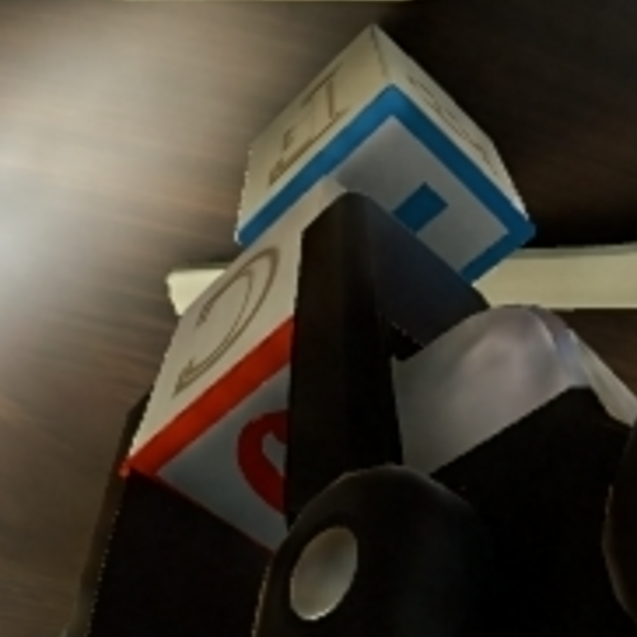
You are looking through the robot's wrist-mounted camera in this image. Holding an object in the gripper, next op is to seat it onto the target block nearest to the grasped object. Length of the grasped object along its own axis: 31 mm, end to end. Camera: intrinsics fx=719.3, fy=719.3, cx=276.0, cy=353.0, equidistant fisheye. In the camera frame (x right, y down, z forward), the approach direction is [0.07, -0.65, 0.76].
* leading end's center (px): [333, 316]
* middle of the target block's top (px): [388, 236]
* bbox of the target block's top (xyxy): [229, 83, 544, 358]
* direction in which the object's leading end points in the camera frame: [0.13, -0.59, 0.80]
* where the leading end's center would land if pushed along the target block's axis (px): [333, 300]
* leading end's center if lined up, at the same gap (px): [389, 250]
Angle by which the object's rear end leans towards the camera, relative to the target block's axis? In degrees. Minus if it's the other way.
4
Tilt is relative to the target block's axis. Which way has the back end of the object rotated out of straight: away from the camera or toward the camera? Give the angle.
Toward the camera, 4°
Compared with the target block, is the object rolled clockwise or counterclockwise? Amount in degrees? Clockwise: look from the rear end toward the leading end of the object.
0°
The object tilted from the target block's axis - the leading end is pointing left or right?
right
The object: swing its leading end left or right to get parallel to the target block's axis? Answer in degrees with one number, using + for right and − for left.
-3
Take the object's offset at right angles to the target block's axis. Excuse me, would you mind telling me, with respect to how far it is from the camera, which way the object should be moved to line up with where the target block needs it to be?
Nearer the camera
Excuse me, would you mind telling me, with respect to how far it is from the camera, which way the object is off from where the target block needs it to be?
Too far from the camera
